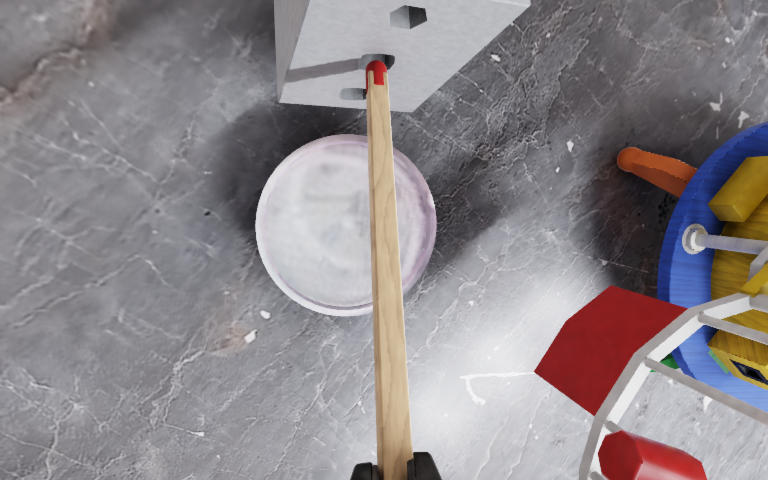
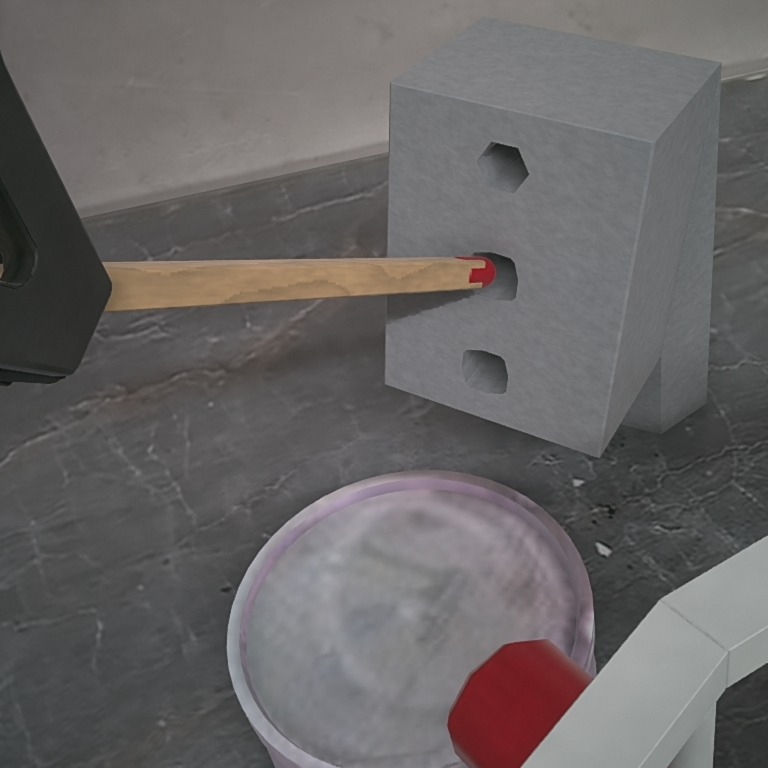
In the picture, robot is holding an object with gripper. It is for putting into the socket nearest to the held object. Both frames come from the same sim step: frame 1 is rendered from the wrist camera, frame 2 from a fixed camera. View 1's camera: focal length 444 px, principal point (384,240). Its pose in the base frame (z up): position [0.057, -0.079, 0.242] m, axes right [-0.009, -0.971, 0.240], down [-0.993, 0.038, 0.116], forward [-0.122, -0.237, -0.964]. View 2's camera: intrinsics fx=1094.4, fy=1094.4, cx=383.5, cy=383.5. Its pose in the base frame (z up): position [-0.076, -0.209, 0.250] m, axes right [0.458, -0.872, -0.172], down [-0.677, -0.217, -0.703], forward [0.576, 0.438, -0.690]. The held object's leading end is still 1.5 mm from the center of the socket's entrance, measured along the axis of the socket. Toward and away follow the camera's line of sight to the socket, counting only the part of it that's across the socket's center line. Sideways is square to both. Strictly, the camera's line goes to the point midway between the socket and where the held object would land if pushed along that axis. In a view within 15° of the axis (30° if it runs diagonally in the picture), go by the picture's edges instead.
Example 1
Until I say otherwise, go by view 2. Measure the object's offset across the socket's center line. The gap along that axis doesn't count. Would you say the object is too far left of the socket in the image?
Yes
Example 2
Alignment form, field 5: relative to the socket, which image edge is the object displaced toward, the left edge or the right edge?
Left edge
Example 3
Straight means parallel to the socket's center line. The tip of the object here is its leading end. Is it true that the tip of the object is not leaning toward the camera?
Yes
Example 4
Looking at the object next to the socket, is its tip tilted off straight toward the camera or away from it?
Its tip is tilted off away from the camera.
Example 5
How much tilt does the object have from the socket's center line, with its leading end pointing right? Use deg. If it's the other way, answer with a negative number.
20
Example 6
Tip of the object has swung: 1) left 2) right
2
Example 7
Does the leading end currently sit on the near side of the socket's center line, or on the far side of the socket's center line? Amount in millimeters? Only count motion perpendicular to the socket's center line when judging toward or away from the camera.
1.0 mm to the near side
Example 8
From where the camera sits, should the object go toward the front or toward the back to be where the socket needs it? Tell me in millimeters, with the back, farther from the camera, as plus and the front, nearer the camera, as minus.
+1.0 mm
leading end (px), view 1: (375,64)
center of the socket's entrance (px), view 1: (376,62)
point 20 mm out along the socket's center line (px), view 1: (379,119)
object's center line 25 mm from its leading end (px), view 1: (378,118)
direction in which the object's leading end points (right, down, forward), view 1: [-0.04, -0.87, 0.50]
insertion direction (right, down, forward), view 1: [-0.06, -1.00, 0.07]
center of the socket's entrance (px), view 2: (493,276)
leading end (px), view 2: (487,272)
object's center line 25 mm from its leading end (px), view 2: (430,274)
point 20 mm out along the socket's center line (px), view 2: (455,318)
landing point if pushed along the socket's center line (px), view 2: (490,269)
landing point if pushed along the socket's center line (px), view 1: (375,59)
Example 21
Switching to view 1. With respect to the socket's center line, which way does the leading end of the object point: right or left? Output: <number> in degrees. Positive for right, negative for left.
0
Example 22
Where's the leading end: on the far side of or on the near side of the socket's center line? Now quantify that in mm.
1.9 mm to the near side
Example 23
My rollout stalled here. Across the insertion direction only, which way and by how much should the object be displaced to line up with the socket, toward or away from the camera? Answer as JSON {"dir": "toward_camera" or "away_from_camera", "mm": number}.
{"dir": "away_from_camera", "mm": 1.9}
